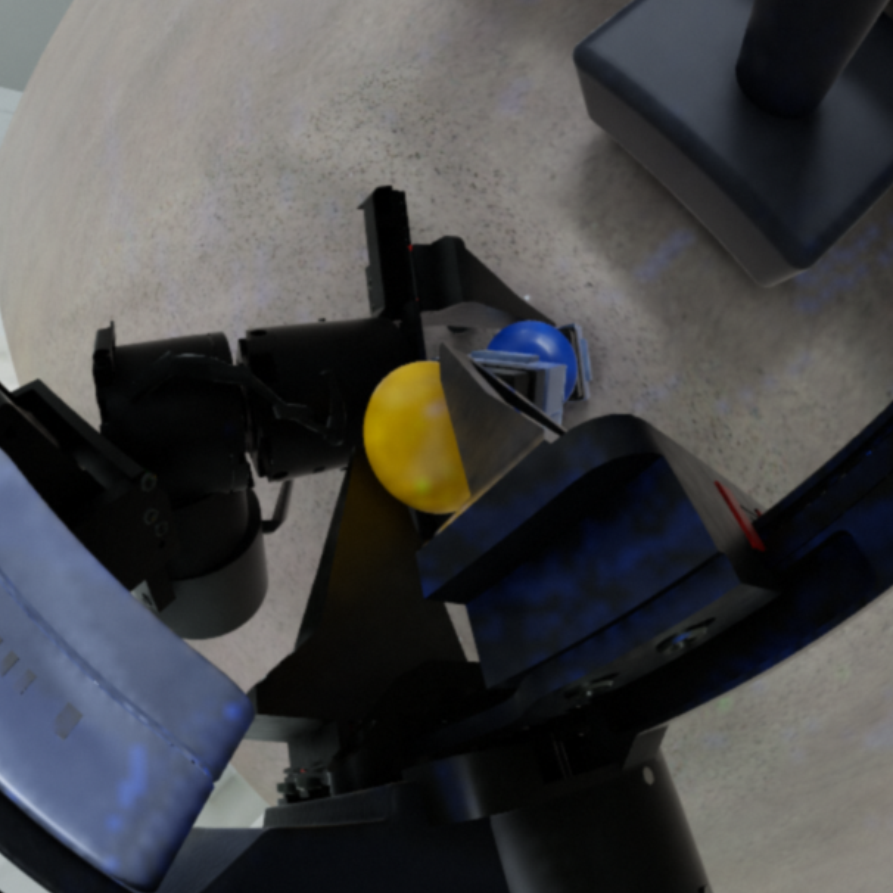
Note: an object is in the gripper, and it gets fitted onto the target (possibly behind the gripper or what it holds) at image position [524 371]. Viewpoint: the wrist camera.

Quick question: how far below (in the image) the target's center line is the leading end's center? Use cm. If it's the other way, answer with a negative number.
1.29
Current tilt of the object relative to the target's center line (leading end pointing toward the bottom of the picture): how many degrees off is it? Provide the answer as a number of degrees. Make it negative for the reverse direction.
-2.1
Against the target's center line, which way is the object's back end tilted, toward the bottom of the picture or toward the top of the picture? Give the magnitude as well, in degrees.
2.1 deg down
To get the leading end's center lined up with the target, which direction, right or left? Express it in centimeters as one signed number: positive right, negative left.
0.06
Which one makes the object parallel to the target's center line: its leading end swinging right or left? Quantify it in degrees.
7.1 deg left
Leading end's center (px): (513, 406)
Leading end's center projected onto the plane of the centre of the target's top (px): (522, 402)
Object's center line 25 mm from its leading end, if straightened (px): (494, 415)
